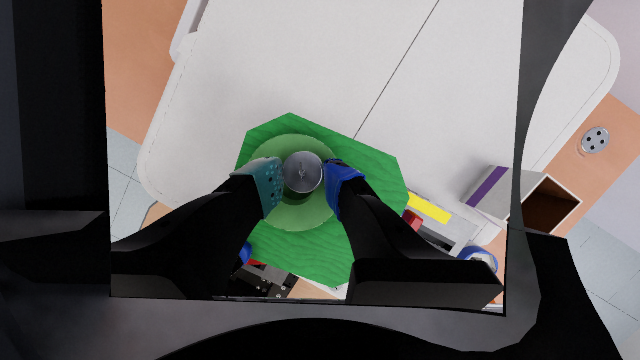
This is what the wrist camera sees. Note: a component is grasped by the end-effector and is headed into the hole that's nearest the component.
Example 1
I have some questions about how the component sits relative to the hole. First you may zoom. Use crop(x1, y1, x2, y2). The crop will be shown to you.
crop(230, 90, 370, 230)
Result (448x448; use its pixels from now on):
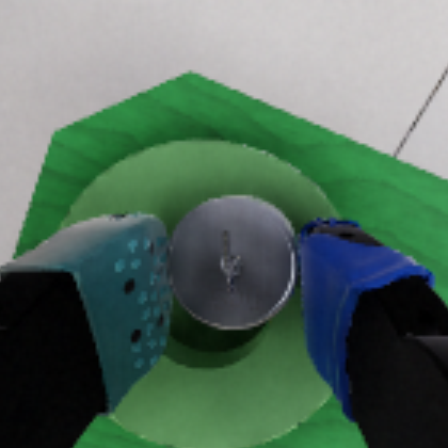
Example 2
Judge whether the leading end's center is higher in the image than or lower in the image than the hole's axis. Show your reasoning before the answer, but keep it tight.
Leading end at [239, 255], hole at [204, 304]
Gap along the axis ≈ 2.3 mm
Pushed straight in, it lands at [240, 253]
Its miss has a component of 50.3 px up in the image
Scale that way ≈ 4.69 px/mm
Offset = 50.3 / 4.69 = 10.7 mm
Answer: higher
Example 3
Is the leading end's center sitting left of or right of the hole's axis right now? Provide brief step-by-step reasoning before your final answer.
Leading end at [239, 255], hole at [204, 304]
Gap along the axis ≈ 2.3 mm
Pushed straight in, it lands at [240, 253]
Its miss has a component of 37.6 px right
Scale that way ≈ 4.76 px/mm
Offset = 37.6 / 4.76 = 7.9 mm
Answer: right
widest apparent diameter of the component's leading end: 121 px
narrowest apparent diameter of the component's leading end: 118 px
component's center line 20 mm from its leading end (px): [228, 269]
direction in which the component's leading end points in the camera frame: [0.03, -0.17, 0.98]
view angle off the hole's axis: 15°
